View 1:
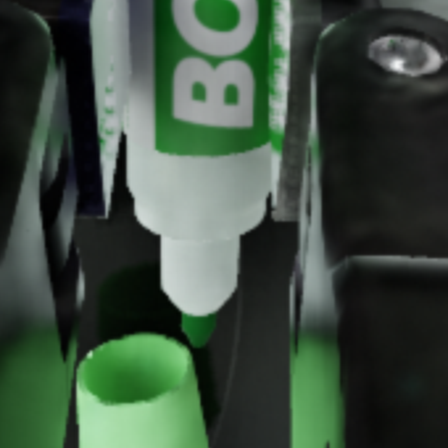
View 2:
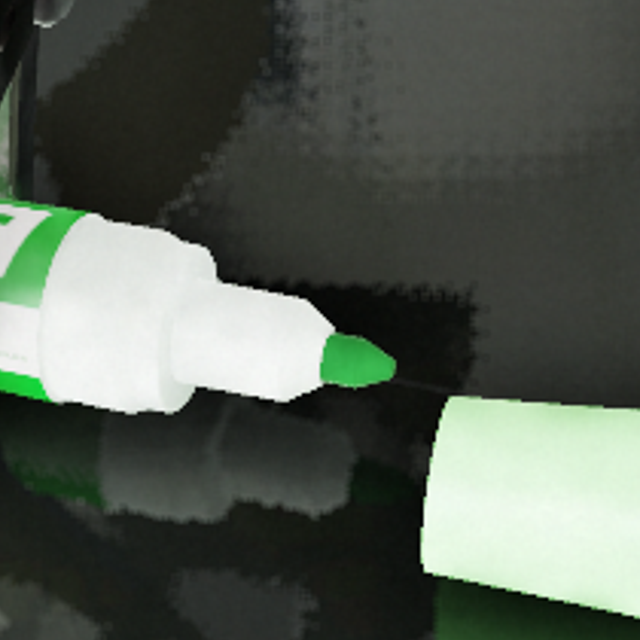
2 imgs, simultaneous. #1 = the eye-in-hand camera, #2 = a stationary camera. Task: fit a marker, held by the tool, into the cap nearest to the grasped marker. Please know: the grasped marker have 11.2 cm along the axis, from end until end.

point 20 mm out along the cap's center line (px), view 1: (119, 234)
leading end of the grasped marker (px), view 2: (393, 369)
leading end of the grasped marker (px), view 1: (198, 344)
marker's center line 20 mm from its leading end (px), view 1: (200, 202)
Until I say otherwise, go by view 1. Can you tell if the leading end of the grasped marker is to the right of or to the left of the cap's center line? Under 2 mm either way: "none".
right
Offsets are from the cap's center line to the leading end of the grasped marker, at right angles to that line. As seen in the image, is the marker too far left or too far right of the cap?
Too far right
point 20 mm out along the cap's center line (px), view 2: (214, 452)
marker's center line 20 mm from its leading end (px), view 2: (179, 328)
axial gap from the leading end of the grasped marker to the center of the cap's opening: 5.4 mm
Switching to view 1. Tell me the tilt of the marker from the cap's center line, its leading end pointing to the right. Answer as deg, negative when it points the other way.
-5
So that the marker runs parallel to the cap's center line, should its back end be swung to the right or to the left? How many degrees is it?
left, 5°
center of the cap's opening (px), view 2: (439, 484)
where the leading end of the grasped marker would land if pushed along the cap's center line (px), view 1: (201, 379)
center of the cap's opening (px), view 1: (134, 368)
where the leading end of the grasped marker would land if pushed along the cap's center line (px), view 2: (456, 377)
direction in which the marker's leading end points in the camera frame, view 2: [0.91, 0.21, -0.36]
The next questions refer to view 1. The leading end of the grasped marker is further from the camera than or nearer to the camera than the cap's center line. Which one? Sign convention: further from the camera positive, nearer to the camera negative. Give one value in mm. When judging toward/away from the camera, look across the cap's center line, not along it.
-4.2
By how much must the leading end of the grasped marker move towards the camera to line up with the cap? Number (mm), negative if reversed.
-4.2
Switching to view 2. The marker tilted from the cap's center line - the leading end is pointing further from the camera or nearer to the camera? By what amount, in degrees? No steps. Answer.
nearer, 2°
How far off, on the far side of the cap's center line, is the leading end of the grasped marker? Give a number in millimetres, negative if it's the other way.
1.1
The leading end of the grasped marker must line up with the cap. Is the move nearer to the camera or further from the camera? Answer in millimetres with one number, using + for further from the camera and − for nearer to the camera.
-1.1
